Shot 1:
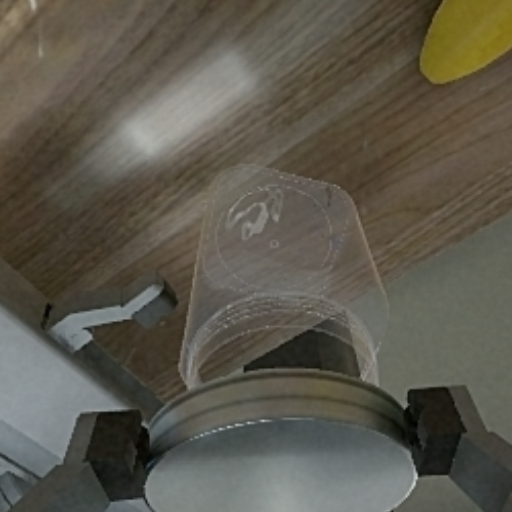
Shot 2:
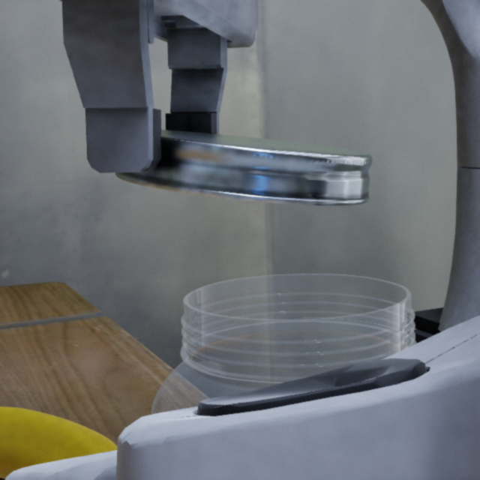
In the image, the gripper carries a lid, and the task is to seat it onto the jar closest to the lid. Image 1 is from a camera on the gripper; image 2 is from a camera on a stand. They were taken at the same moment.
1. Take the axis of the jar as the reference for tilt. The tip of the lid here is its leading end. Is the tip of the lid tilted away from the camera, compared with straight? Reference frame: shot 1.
No

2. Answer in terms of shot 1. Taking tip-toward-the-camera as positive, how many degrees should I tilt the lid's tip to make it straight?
-8.0 degrees

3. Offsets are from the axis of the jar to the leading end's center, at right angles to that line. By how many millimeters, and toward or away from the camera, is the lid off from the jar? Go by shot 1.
16 mm toward the camera.
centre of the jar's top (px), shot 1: (284, 399)
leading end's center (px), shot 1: (279, 449)
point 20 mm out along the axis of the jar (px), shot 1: (287, 439)
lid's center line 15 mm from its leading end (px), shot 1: (281, 493)
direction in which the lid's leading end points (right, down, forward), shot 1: [-0.07, -0.75, 0.66]
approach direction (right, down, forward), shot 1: [-0.06, -0.65, 0.76]
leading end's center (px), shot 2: (242, 186)
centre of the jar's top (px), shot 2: (296, 293)
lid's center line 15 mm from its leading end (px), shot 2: (246, 141)
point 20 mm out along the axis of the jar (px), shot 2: (294, 235)
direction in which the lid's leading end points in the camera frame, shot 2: [-0.10, 0.98, 0.16]
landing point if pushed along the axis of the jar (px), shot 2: (246, 295)
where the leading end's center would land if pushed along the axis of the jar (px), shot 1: (275, 370)
